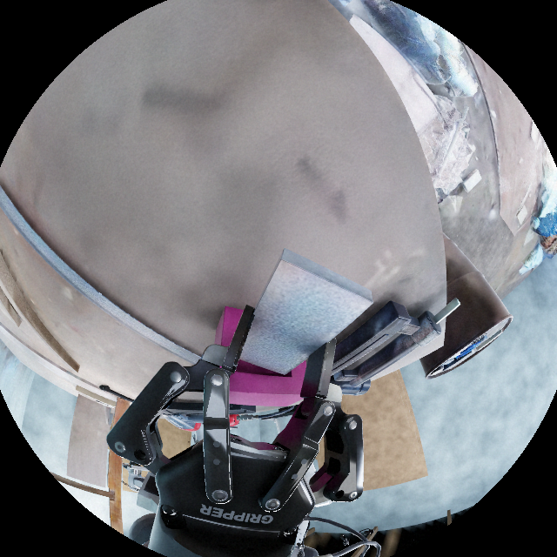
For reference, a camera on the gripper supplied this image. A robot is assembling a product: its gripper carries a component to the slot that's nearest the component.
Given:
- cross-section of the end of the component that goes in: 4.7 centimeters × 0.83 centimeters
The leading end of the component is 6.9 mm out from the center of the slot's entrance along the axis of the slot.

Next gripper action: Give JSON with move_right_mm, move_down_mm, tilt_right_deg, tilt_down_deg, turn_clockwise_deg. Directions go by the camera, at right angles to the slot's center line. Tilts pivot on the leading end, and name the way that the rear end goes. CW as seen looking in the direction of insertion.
{"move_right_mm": 6.2, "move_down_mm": 1.2, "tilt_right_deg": 3, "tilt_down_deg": -4, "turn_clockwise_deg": -14}
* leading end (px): (260,362)
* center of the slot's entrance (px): (264,367)
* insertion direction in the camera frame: [-0.41, 0.68, 0.61]
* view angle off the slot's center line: 30°
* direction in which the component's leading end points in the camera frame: [-0.36, 0.64, 0.67]
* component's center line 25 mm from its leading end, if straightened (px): (271,349)
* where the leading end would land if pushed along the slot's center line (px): (257,365)
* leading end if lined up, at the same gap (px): (267,364)
